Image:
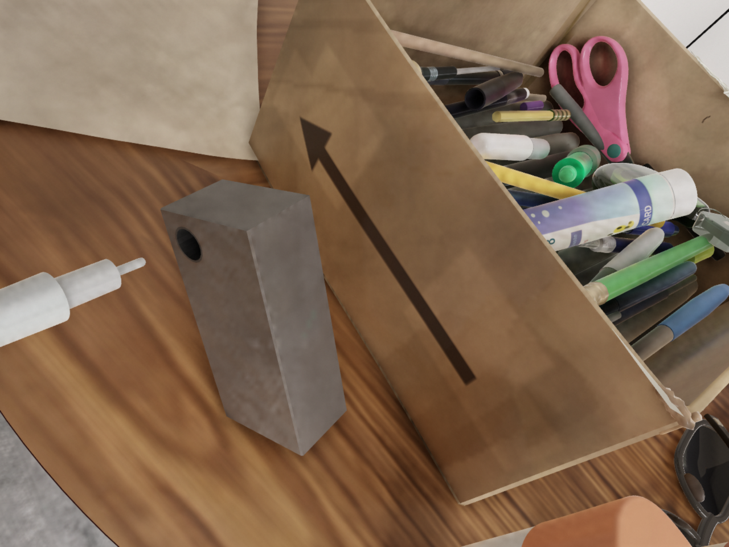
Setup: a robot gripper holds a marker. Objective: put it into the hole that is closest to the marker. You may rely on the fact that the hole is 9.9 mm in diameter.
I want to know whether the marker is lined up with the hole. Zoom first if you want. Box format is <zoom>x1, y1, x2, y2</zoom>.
<zoom>30, 120, 280, 370</zoom>
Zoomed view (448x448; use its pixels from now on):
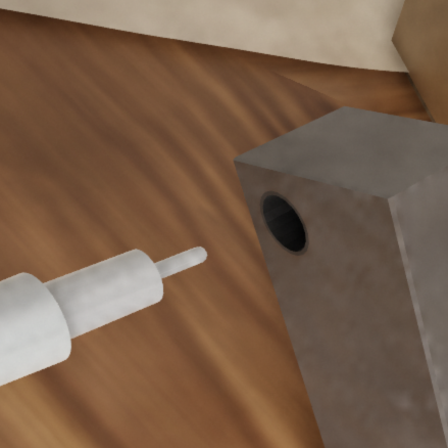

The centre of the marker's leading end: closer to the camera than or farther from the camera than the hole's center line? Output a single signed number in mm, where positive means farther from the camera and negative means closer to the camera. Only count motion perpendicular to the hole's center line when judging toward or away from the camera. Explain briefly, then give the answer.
Leading end at (205, 252), hole at (284, 223)
Gap along the axis ≈ 12.2 mm
Pushed straight in, it lands at (269, 218)
Its miss has a component of 9.8 px farther from the camera
Scale that way ≈ 3.11 px/mm
Offset = 9.8 / 3.11 = 3.2 mm
Final answer: 3.2

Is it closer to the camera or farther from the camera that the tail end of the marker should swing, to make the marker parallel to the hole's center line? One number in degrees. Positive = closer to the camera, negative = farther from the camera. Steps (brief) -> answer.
Leading end at (205, 252)
20 mm back along its center line: (80, 301)
If it were straight, that would be at (84, 316)
The difference has a component of 3.5 px closer to the camera
At about 2.49 px/mm, that's 3.5 / 2.49 = 1.4 mm
Its tail end leans asin(1.4 / 20) = 4° that way, so its leading end points farther from the camera
Final answer: -4

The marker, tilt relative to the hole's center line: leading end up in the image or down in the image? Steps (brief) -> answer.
Leading end at (205, 252)
20 mm back along its center line: (80, 301)
If it were straight, that would be at (84, 316)
The difference has a component of 14.8 px up in the image
At about 7.42 px/mm, that's 14.8 / 7.42 = 2.0 mm
Its tail end leans asin(2.0 / 20) = 6° that way, so its leading end points down in the image
Final answer: Down

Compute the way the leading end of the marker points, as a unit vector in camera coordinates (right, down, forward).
[0.58, -0.36, 0.73]
